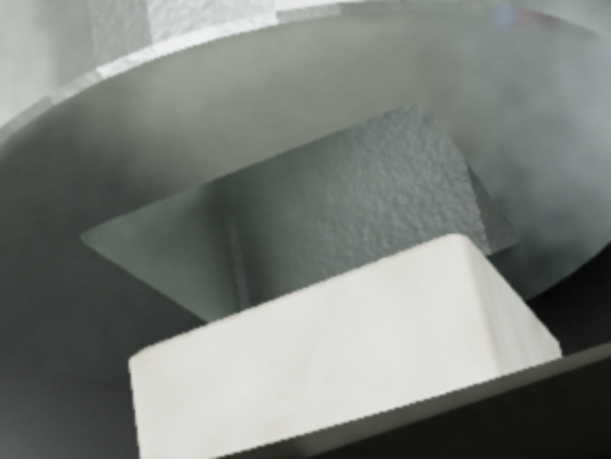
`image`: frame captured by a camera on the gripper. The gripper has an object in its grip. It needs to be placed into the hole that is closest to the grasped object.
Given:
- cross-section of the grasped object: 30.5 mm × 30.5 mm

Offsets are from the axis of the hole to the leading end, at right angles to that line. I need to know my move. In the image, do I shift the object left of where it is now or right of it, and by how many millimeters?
Left of it, 1.7 mm
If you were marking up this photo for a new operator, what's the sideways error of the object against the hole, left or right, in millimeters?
Right, 1.7 mm
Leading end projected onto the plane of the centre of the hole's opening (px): (333, 224)
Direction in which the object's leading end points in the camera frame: [-0.22, -0.85, 0.48]
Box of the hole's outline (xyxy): [71, 98, 524, 344]
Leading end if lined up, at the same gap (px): (344, 358)
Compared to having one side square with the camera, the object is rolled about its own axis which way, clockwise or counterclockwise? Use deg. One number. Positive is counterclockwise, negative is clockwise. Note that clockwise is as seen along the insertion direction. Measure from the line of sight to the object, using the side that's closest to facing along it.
18
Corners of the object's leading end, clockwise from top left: (123, 352), (461, 224), (558, 338), (283, 434)
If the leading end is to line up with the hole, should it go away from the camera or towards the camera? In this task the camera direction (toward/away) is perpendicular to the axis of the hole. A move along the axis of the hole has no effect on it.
Away
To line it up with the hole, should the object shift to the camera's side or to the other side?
the other side
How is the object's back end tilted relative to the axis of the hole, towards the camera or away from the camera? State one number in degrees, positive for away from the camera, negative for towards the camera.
0
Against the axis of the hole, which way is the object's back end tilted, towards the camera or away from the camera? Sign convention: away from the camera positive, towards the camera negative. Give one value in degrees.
0
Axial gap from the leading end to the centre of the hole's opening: 0.0124 m
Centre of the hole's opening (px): (318, 239)
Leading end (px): (360, 344)
